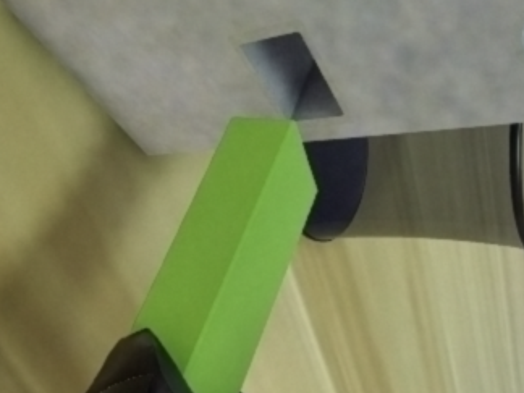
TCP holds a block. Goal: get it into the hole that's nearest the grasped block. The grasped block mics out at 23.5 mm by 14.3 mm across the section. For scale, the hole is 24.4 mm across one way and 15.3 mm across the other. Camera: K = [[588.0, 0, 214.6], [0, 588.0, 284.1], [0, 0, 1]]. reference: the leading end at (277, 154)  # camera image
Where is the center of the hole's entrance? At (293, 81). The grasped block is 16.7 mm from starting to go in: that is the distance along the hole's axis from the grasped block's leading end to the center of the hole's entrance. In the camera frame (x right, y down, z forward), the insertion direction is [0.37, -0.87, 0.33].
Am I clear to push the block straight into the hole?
No. Roll the block 13° anticlockwise, as seen from its back end. Move the block 3.0 mm to the left and 3.4 mm nearer to the camera. Then guide it straight in.
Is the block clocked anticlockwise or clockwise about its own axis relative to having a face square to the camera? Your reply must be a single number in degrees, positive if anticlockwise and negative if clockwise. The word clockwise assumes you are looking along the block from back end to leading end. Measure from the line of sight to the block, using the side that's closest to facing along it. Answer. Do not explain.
29
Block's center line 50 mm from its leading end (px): (188, 361)
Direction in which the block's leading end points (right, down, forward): [0.37, -0.86, 0.35]
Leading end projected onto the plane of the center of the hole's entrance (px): (301, 95)
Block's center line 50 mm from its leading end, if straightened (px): (190, 363)
